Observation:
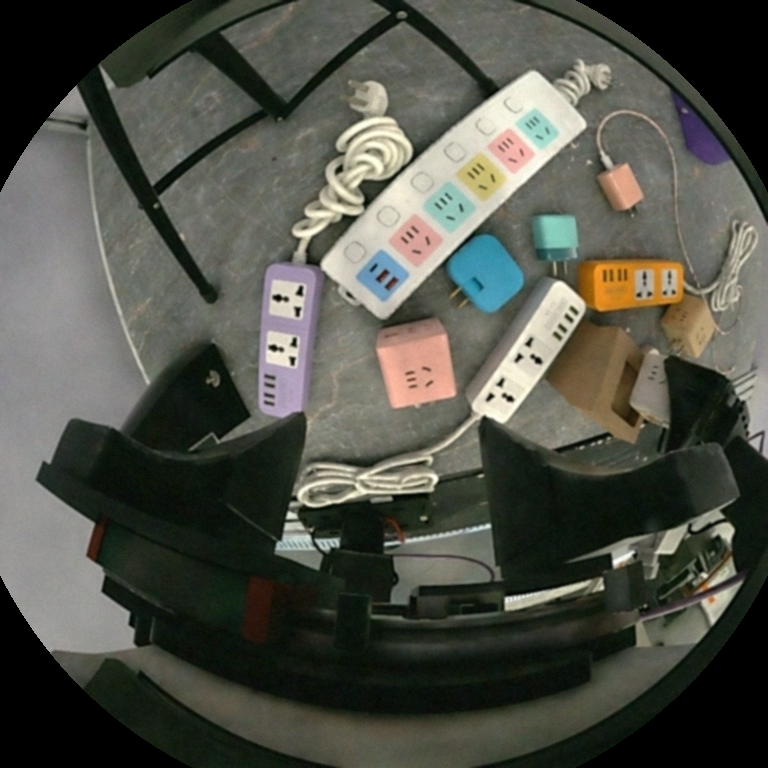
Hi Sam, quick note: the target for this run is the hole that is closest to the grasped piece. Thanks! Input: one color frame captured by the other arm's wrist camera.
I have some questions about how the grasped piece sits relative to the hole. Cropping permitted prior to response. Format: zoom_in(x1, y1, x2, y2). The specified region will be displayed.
zoom_in(560, 300, 730, 470)
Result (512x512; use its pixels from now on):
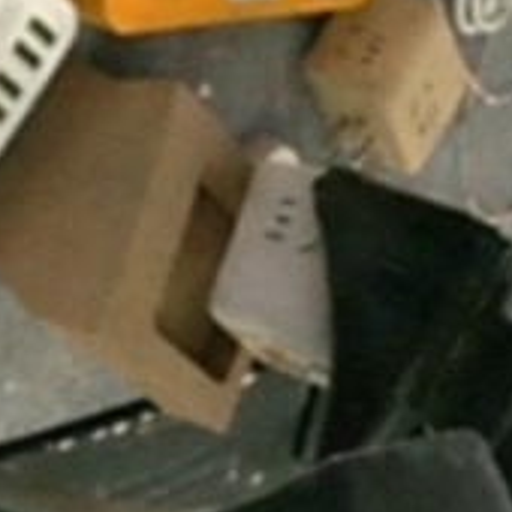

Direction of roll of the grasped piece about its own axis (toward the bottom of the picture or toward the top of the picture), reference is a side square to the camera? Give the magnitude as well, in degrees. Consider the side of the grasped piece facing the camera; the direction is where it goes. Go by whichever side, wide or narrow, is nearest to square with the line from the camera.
16° up

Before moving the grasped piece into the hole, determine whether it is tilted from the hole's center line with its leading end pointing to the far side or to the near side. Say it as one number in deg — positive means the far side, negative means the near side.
2

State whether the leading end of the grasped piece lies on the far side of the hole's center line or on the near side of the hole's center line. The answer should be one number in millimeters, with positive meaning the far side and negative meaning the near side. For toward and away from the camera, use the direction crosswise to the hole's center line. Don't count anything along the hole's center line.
21

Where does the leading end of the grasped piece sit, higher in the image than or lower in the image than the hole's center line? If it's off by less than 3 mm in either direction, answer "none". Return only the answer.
higher

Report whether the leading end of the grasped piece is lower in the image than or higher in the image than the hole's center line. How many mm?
8 mm higher

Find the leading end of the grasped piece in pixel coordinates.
x=258, y=261

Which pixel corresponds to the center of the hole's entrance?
x=219, y=277

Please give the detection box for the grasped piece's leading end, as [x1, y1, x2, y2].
[203, 162, 305, 354]

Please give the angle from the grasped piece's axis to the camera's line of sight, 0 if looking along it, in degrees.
58

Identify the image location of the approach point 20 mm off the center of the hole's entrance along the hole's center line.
x=263, y=286

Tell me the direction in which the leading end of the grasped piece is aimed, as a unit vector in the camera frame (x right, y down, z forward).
[-0.11, -0.19, 0.97]

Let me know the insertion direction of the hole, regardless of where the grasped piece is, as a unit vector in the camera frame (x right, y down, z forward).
[-0.15, -0.13, 0.98]

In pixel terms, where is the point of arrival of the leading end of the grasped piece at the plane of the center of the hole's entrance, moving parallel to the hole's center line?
x=249, y=260

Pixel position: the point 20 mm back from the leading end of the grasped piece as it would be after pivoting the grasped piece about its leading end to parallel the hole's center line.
x=302, y=269
